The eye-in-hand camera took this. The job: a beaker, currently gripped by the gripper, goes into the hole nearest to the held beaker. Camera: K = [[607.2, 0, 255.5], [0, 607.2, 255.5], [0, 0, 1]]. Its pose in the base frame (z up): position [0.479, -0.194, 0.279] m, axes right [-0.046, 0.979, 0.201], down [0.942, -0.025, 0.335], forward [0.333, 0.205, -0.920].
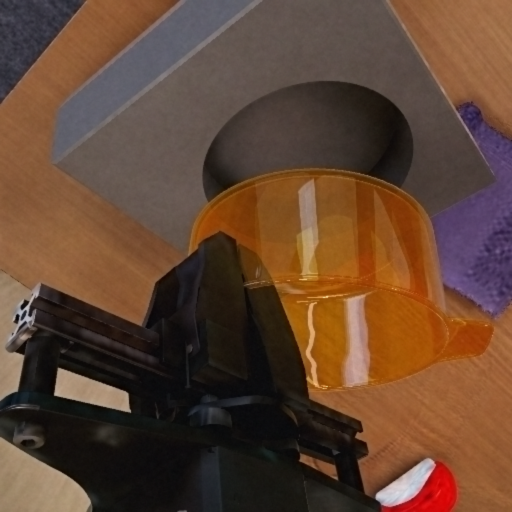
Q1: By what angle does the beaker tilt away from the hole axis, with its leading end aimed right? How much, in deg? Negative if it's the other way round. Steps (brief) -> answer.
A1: Leading end at (310, 240)
30 mm back along its center line: (311, 320)
If it were straight, that would be at (328, 312)
The difference has a component of 18.8 px left
At about 3.21 px/mm, that's 18.8 / 3.21 = 5.9 mm
Its back end leans asin(5.9 / 30) = 11° that way, so its leading end points right
Answer: 11
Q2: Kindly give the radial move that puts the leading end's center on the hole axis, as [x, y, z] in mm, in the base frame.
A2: [4.3, 8.0, -2.2]
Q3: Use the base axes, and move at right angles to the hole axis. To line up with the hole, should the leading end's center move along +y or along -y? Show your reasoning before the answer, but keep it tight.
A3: Move right ≈ 5.6 mm, along [-0.32, 0.93, 0.21]
Move to the far side ≈ 7.5 mm, along [0.81, 0.38, -0.45]
y: 5.6 × 0.93 + 7.5 × 0.38 = 8.1 mm
Answer: +y
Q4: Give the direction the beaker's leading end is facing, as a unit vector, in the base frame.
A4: [-0.63, 0.16, -0.76]
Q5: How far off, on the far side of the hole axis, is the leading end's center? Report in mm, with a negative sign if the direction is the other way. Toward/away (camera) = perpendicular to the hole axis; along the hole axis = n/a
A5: -7.5
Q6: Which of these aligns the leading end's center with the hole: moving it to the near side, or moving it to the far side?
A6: far side
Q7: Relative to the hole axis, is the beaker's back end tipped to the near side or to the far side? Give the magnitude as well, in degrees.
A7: 6° to the far side
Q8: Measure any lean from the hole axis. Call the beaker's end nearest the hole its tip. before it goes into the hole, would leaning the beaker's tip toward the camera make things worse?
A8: yes
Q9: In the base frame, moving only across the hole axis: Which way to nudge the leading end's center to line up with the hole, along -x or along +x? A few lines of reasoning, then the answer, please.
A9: Move right ≈ 5.6 mm, along [-0.32, 0.93, 0.21]
Move to the far side ≈ 7.5 mm, along [0.81, 0.38, -0.45]
x: 5.6 × -0.32 + 7.5 × 0.81 = 4.3 mm
Answer: +x
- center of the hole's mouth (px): (308, 172)
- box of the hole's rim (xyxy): [202, 80, 413, 243]
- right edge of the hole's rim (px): (413, 143)
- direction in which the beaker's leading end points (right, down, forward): [0.04, -0.85, 0.52]
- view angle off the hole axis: 44°
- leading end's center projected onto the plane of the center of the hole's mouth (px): (290, 162)
